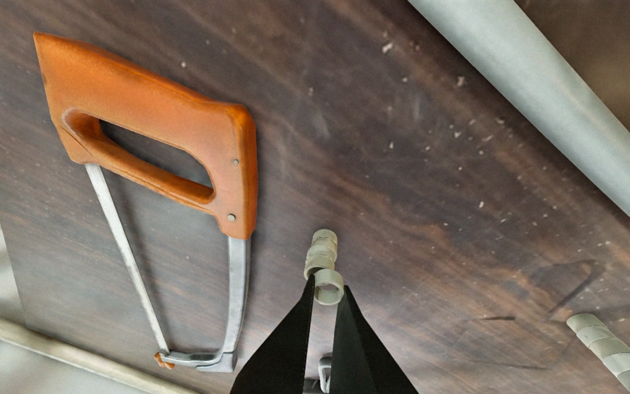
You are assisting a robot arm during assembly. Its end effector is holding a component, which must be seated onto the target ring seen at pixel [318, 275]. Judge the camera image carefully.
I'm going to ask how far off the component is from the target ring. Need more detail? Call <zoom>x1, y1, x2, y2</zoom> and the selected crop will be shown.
<zoom>270, 220, 370, 320</zoom>
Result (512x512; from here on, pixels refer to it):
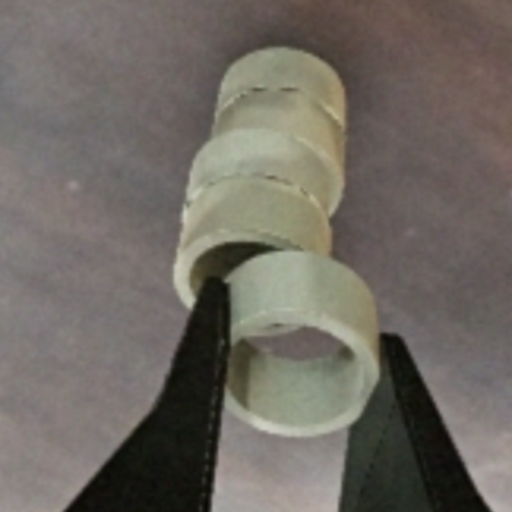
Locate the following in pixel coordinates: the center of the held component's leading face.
(295, 312)
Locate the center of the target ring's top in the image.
(250, 285)
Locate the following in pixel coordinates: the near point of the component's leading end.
(301, 249)
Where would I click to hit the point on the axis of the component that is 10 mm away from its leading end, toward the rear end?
(293, 373)
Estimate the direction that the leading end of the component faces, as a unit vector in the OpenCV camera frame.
[0.09, -0.38, 0.92]
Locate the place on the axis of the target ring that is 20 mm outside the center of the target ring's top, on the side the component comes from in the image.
(235, 423)
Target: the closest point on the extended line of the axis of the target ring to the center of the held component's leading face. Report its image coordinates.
(248, 306)
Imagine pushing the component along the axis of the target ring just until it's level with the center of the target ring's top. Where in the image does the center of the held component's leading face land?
(296, 291)
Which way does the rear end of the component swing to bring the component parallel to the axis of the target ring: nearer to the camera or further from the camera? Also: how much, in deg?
Further, 6 degrees
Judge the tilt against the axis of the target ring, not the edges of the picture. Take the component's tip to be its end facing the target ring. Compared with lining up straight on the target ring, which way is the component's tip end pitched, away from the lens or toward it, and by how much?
Away from the lens, 6°
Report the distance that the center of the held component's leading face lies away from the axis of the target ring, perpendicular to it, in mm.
6.3 mm
